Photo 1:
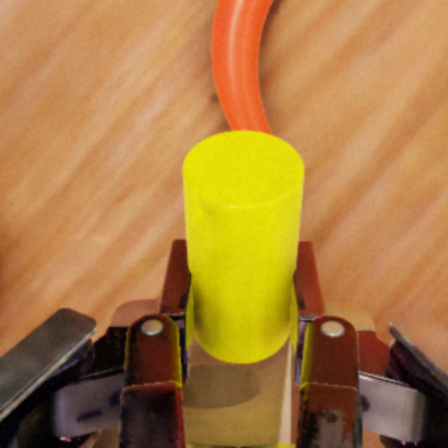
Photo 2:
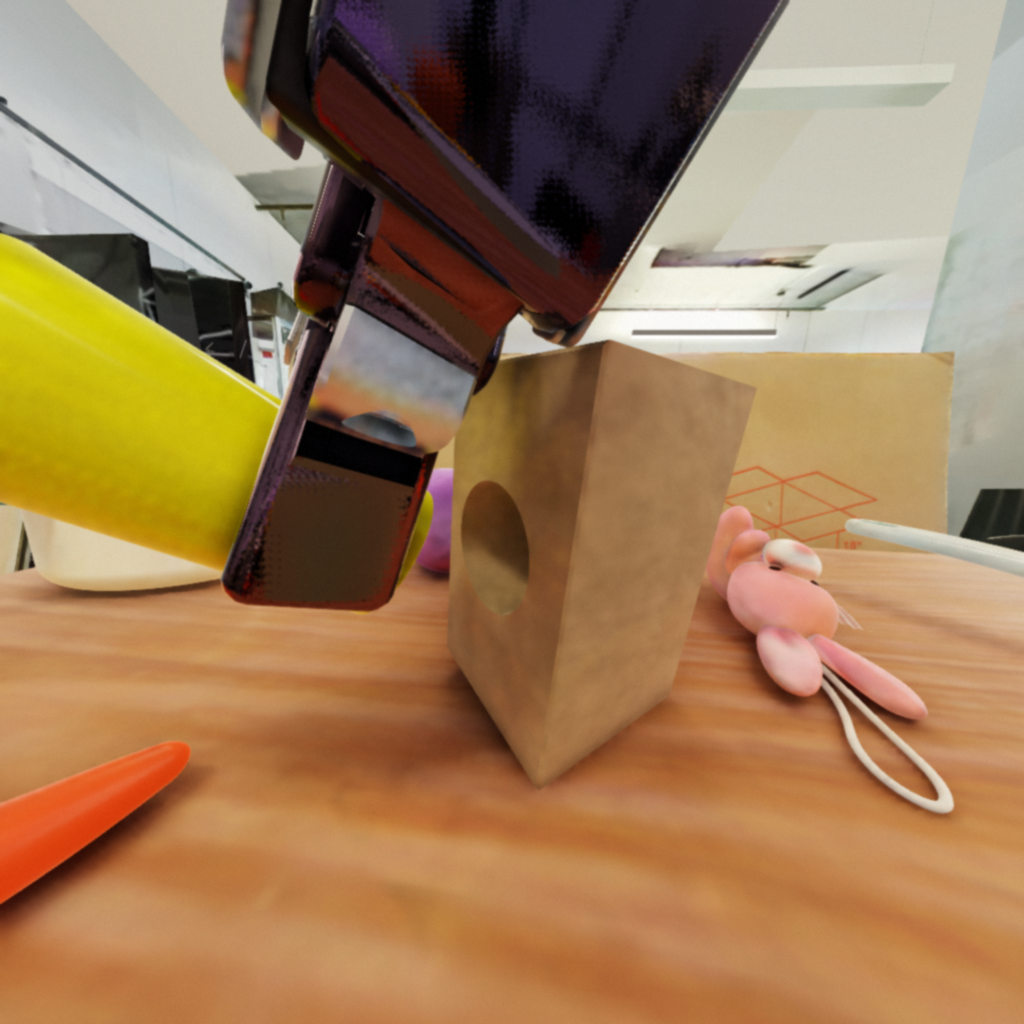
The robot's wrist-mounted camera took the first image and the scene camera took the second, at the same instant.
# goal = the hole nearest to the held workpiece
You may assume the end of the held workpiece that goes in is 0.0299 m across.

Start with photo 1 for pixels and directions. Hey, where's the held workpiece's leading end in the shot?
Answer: x=241, y=320
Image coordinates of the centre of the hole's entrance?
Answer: x=210, y=384
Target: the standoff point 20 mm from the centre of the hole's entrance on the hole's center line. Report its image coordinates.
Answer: x=210, y=318
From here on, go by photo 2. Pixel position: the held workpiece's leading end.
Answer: x=392, y=547
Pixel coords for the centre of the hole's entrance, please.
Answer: x=489, y=547
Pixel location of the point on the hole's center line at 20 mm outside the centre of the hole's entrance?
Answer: x=401, y=561
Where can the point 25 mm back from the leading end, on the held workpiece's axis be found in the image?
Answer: x=268, y=489
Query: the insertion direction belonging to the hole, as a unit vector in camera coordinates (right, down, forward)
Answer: [0.83, -0.08, 0.55]
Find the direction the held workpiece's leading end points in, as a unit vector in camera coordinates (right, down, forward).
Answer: [0.68, 0.48, 0.56]
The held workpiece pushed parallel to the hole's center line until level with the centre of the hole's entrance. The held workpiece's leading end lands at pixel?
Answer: x=471, y=536
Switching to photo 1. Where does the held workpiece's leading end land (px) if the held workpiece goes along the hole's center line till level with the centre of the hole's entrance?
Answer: x=241, y=385
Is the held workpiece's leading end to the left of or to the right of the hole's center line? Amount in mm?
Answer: 9 mm right
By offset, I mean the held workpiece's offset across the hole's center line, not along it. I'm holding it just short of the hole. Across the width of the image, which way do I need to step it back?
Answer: To the left.
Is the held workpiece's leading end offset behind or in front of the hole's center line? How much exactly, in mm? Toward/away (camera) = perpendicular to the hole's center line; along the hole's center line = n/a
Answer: 1 mm in front
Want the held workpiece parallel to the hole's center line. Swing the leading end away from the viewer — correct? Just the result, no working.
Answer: no
